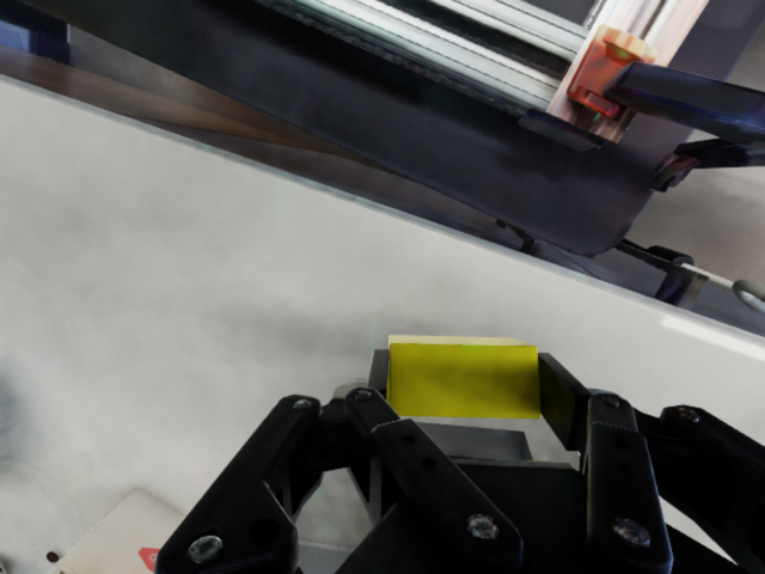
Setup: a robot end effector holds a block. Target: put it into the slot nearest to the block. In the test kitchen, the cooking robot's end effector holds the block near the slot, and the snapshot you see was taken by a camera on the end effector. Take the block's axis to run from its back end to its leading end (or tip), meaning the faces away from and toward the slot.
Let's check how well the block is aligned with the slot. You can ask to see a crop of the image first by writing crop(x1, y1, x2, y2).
crop(320, 300, 580, 560)
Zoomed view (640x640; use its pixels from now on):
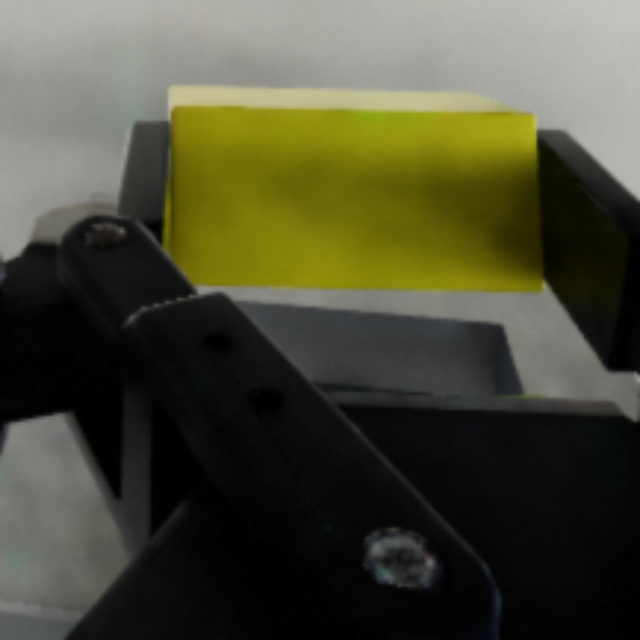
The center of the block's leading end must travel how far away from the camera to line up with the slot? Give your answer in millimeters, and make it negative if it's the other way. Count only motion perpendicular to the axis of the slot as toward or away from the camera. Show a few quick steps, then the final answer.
Leading end at [339, 263], slot at [339, 362]
Gap along the axis ≈ 19.0 mm
Pushed straight in, it lands at [336, 354]
Its miss has a component of 7.9 px farther from the camera
Scale that way ≈ 3.74 px/mm
Offset = 7.9 / 3.74 = 2.1 mm
Final answer: -2.1
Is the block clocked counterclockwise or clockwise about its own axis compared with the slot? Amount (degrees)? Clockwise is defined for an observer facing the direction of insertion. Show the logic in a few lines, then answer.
Across its leading end, its midline runs from [167, 259] to [512, 268]
Matched to the slot, that would run from [169, 251] to [520, 277]
So it's rolled about 9° counterclockwise
Final answer: 9 degrees counterclockwise
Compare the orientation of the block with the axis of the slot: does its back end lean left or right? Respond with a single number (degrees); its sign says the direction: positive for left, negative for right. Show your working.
Leading end at [339, 263]
20 mm back along its center line: [341, 151]
If it were straight, that would be at [342, 162]
The difference has a component of 1.5 px left
At about 5.85 px/mm, that's 1.5 / 5.85 = 0.3 mm
Its back end leans asin(0.3 / 20) = 1° that way, so its leading end points right
Final answer: 1
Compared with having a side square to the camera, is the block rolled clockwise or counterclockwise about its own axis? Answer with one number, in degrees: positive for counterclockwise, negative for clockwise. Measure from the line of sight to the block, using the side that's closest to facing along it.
11
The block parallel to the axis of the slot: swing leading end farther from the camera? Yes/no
yes
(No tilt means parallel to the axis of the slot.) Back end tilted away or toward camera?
away
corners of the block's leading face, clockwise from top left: [167, 236], [484, 245], [545, 297], [167, 286]
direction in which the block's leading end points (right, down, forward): [-0.02, 1.00, -0.02]
